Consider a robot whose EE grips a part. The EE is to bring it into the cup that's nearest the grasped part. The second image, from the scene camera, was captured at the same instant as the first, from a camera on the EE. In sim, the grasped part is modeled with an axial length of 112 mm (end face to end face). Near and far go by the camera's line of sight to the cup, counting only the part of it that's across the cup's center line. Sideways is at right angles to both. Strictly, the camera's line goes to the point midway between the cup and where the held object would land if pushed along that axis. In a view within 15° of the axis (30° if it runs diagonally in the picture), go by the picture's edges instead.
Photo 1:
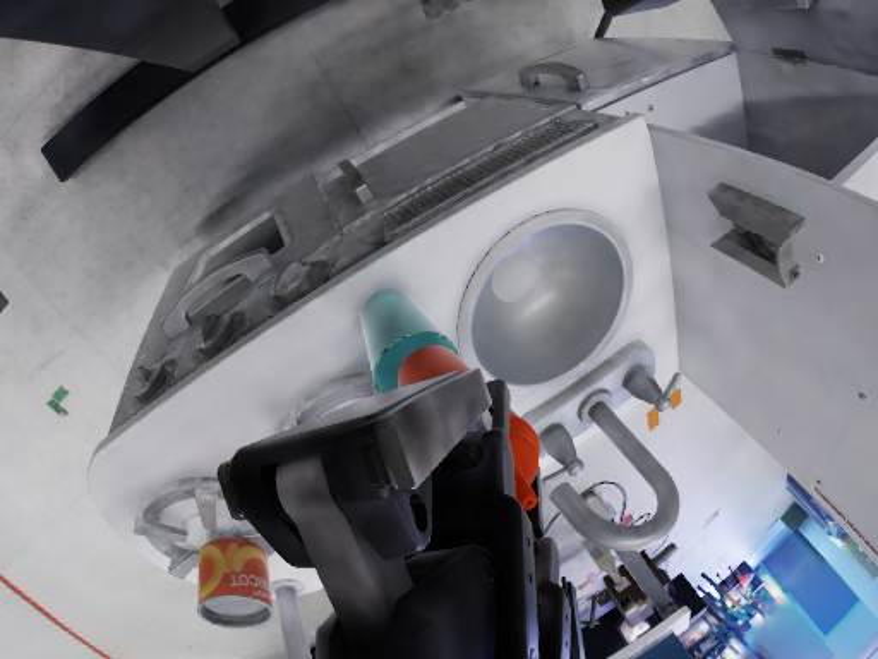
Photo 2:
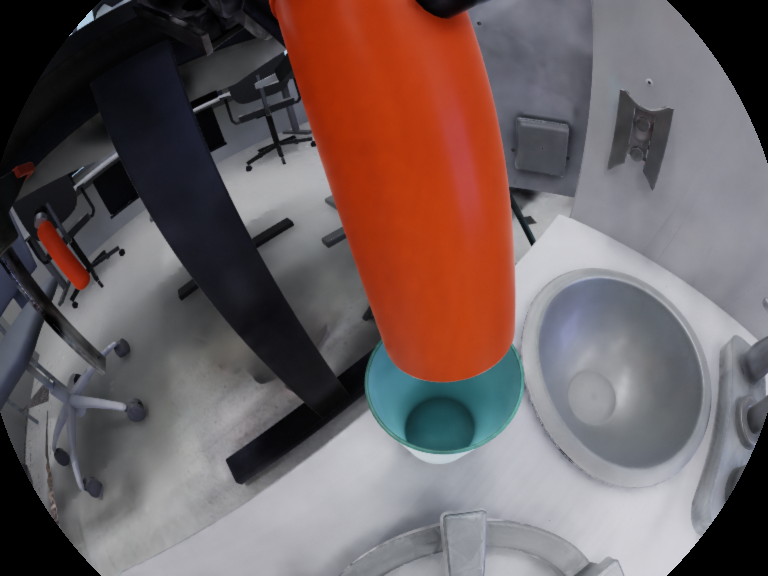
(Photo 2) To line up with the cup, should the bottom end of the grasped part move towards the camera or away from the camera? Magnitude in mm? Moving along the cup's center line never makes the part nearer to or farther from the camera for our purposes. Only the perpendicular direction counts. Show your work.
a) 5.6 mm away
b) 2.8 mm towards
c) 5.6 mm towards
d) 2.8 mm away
Photo 2: leading end at (449, 332), cup at (445, 373)
Photo 1: leading end at (430, 376), cup at (417, 370)
Let g be the gap along the axis, d the offset away from photo 2's camera, and s the offset to the right in photo 2
s ≈ 0.3 mm
In photo 2 it looks 11.1 mm out along the axis: 0.44 g + 0.9 d = 11.1
In photo 1 it looks 6.1 mm out along the axis: 0.64 g - 0.52 d + 0.57 s = 6.1
Solving: g = 13.8 mm, d = 5.6 mm
Answer: c
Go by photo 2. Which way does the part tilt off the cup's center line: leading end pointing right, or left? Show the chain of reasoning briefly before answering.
Leading end at (449, 332)
50 mm back along its center line: (407, 133)
If it were straight, that would be at (450, 137)
The difference has a component of 47.3 px left
At about 5.85 px/mm, that's 47.3 / 5.85 = 8.1 mm
Its back end leans asin(8.1 / 50) = 9° that way, so its leading end points right
Answer: Right
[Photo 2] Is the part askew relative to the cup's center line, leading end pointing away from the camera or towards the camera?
Towards
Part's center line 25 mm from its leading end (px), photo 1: (444, 395)
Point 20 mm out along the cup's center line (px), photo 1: (429, 392)
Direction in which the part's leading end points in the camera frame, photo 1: [-0.28, -0.25, 0.93]
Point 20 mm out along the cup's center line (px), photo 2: (447, 336)
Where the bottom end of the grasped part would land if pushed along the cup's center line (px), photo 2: (447, 357)
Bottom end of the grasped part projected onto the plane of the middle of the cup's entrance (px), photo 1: (422, 362)
